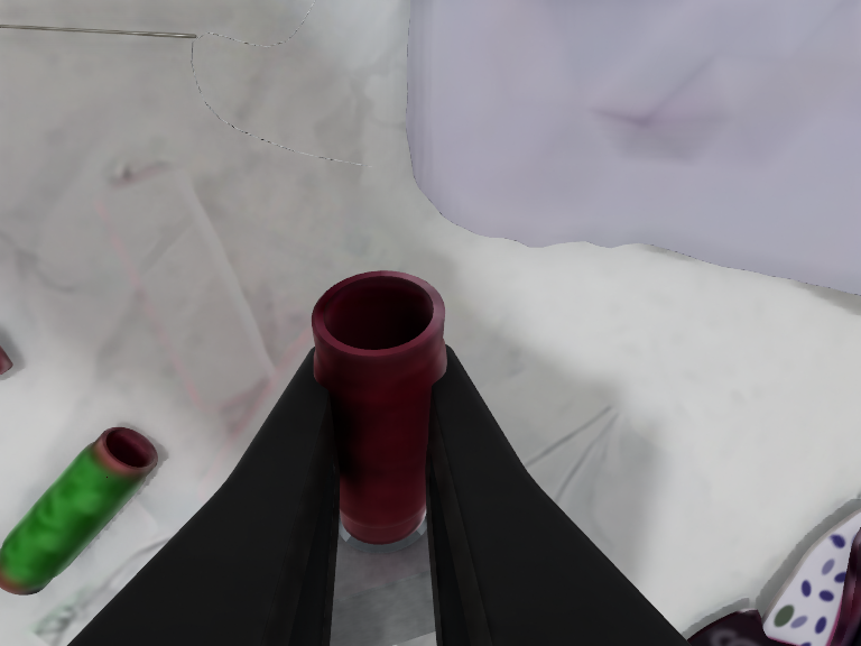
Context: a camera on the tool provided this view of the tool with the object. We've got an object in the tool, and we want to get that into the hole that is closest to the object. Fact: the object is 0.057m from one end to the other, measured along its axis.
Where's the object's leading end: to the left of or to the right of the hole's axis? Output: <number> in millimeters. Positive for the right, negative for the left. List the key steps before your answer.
Leading end at (384, 509), hole at (384, 515)
Gap along the axis ≈ 6.2 mm
Pushed straight in, it lands at (383, 525)
Its miss has a component of 0.0 px to the left
Scale that way ≈ 5.53 px/mm
Offset = 0.0 / 5.53 = 0.0 mm
Answer: 0.0

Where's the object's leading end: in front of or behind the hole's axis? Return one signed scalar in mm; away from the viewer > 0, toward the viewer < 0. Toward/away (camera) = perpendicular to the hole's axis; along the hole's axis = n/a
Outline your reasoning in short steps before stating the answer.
Leading end at (384, 509), hole at (384, 515)
Gap along the axis ≈ 6.2 mm
Pushed straight in, it lands at (383, 525)
Its miss has a component of 10.7 px toward the viewer
Scale that way ≈ 5.14 px/mm
Offset = 10.7 / 5.14 = 2.1 mm
Answer: -2.1

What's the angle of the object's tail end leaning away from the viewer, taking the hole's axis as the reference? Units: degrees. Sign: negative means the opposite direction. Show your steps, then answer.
If it were straight, the object would be seen about 27° from end-on
It's seen about 22° from end-on
Its tail end leans 27 - 22 = 5° toward the viewer, so its leading end points away from the viewer
Answer: -5

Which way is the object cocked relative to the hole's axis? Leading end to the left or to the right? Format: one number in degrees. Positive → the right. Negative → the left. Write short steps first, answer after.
Leading end at (384, 509)
50 mm back along its center line: (379, 347)
If it were straight, that would be at (384, 323)
The difference has a component of 4.9 px to the left
At about 8.23 px/mm, that's 4.9 / 8.23 = 0.6 mm
Its tail end leans asin(0.6 / 50) = 1° that way, so its leading end points to the right
Answer: 1

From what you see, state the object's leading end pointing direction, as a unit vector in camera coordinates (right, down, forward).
[-0.04, 0.59, 0.81]
